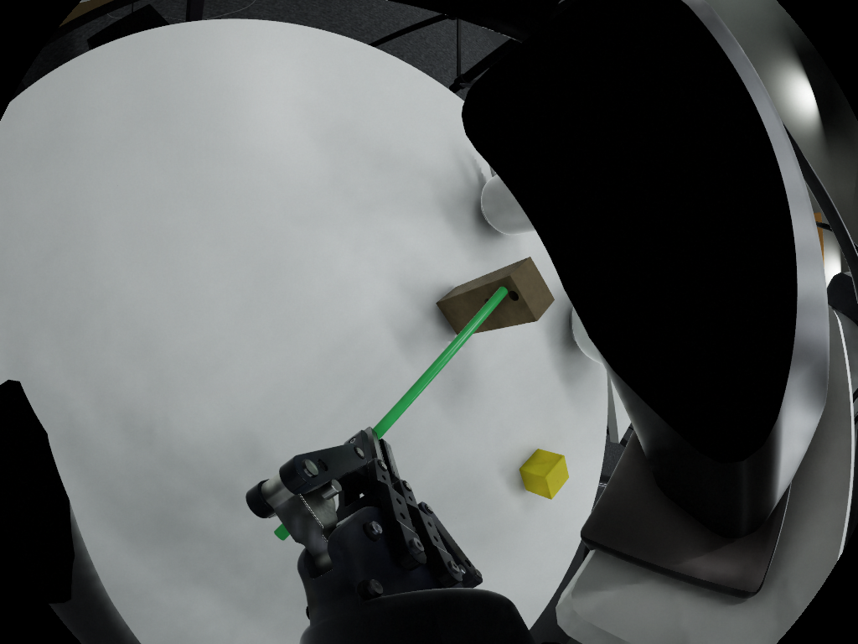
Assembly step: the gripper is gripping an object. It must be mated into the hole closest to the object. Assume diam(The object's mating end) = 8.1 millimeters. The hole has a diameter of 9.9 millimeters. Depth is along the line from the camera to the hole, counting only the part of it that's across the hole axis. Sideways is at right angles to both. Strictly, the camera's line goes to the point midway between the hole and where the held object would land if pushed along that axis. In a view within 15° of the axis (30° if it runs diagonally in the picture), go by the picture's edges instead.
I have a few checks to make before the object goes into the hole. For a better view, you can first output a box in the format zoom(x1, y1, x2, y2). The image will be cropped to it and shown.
zoom(450, 250, 550, 350)
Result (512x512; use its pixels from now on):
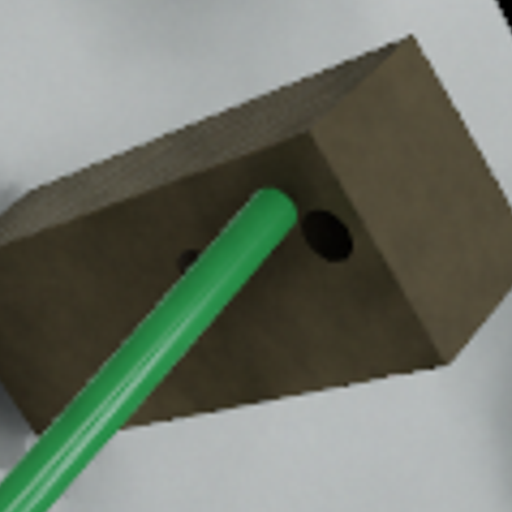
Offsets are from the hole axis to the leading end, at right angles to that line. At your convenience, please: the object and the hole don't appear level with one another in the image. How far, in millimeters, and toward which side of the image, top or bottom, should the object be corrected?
Toward the bottom, 9 mm
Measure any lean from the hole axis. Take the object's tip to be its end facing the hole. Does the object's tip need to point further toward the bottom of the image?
Yes
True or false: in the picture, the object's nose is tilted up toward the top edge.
True
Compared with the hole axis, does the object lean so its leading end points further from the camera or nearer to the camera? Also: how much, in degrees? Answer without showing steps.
3.1 degrees nearer
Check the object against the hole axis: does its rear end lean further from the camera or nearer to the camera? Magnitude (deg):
3.1 degrees further
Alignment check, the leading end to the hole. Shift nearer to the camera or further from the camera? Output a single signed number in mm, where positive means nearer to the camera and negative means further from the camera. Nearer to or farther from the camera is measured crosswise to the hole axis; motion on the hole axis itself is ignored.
0
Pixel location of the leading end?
[275, 207]
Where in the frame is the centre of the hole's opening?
[327, 235]
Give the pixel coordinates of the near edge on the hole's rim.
[342, 221]
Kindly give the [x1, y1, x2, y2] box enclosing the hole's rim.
[301, 209, 352, 261]
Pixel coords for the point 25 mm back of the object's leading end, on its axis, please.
[194, 303]
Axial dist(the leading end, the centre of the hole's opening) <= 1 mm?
No
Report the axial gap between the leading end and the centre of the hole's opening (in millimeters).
3
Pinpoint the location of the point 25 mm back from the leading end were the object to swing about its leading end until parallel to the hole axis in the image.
[188, 290]
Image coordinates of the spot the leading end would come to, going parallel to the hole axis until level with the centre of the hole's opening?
[286, 197]
